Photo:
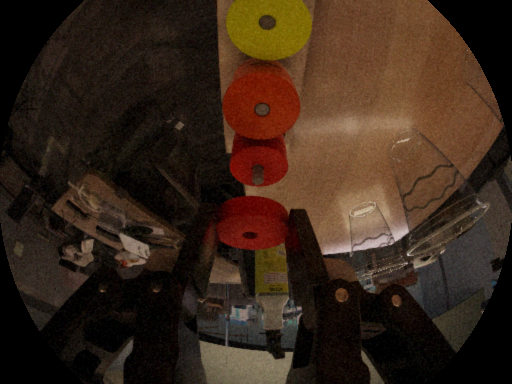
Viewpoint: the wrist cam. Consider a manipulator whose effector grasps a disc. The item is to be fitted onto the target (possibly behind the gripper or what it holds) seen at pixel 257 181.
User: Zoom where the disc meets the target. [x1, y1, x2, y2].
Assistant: [200, 150, 320, 270]
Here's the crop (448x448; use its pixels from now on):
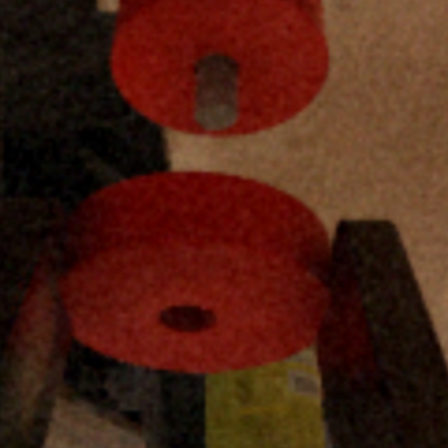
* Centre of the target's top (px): [216, 118]
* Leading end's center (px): [195, 253]
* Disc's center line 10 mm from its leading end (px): [192, 319]
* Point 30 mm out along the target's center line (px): [214, 294]
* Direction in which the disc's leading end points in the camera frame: [0.02, -0.76, 0.65]
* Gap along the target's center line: 2.39 cm
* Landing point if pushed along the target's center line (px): [198, 118]
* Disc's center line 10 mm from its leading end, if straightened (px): [193, 321]
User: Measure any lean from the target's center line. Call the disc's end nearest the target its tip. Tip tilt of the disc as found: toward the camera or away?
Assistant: As found, the tip is tilted 5° away from the camera.
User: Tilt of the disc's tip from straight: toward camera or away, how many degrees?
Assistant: Away, 5°
